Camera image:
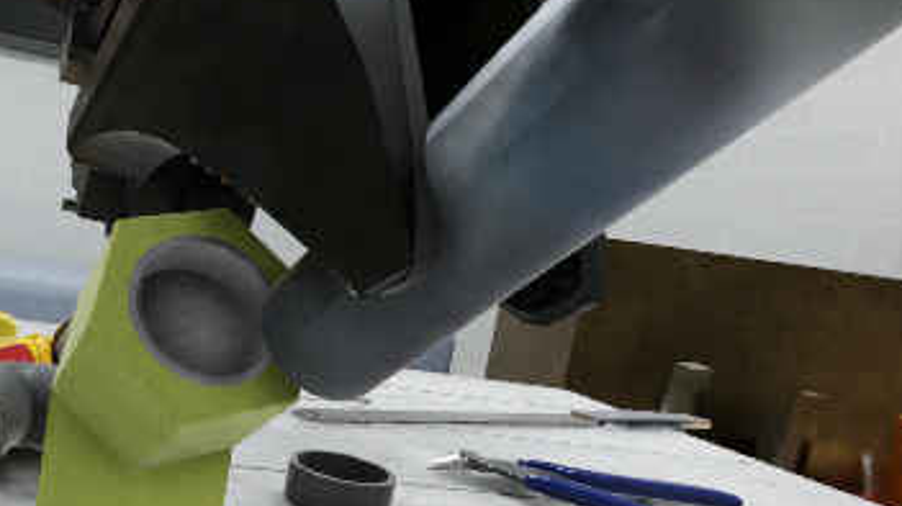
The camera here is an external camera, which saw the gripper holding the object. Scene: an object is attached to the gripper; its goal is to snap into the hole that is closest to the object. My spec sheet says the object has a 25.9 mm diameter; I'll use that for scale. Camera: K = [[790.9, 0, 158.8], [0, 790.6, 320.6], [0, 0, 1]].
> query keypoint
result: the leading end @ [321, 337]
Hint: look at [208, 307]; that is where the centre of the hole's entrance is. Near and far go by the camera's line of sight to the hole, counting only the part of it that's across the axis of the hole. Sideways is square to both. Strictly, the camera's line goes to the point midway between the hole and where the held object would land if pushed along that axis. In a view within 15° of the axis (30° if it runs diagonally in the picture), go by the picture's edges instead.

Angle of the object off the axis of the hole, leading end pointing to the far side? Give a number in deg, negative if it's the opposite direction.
-6.2

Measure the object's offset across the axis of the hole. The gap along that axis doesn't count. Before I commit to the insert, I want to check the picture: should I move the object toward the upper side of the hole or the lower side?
Move it toward the upper side in the picture.

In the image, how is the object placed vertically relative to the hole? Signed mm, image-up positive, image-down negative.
-18.6 mm

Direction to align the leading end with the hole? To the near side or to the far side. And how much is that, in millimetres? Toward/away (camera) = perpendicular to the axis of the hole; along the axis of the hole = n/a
Near side, 9.5 mm

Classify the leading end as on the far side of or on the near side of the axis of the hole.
Far side
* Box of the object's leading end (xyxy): [259, 277, 381, 402]
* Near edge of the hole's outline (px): [159, 351]
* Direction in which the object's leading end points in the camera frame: [-0.37, 0.47, 0.80]
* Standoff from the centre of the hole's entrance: 5.8 mm
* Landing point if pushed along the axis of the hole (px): [307, 349]
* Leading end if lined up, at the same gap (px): [219, 293]
